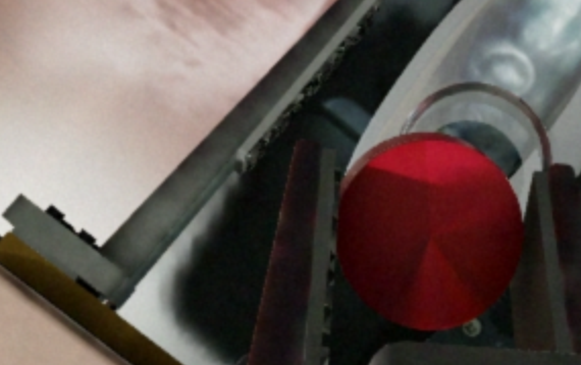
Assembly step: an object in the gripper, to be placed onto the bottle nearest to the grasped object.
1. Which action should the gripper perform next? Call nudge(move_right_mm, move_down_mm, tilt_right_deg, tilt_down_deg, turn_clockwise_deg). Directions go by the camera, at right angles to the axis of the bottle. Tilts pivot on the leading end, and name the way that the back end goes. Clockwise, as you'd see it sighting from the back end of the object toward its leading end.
nudge(7.1, -7.1, -8, 4, 0)
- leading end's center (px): (424, 222)
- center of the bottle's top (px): (468, 176)
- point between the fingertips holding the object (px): (427, 218)
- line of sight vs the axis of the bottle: 9°
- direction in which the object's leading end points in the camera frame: [-0.12, -0.14, 0.98]
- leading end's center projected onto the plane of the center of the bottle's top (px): (426, 217)
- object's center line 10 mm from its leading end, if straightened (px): (418, 234)
